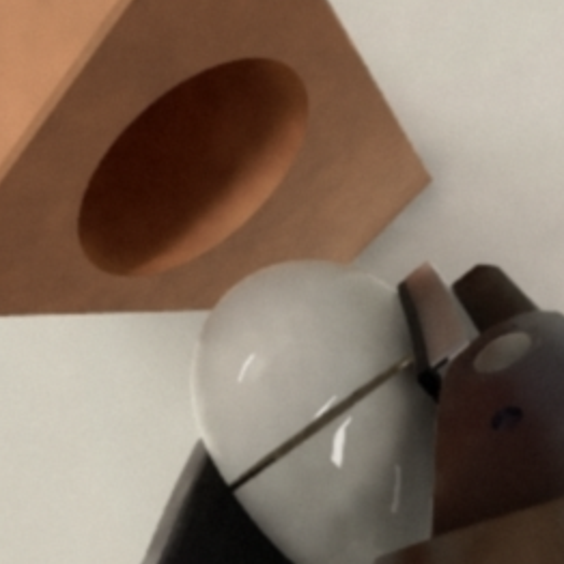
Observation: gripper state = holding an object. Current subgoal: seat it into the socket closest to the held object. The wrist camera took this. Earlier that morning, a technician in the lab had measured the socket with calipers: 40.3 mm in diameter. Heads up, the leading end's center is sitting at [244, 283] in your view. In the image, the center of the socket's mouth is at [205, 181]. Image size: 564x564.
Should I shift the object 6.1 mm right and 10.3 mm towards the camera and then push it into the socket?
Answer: Not yet. Tilt the object's tail end 6° right and 3° towards the camera, pivoting on its leading end. Then make that move, and slide it straight in.
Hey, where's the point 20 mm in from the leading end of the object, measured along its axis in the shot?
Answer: [315, 383]
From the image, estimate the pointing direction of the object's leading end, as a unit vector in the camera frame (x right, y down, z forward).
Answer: [-0.59, -0.80, 0.10]
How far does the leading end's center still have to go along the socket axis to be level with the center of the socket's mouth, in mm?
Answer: 12.3 mm
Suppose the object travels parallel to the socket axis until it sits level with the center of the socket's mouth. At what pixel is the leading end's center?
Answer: [197, 230]
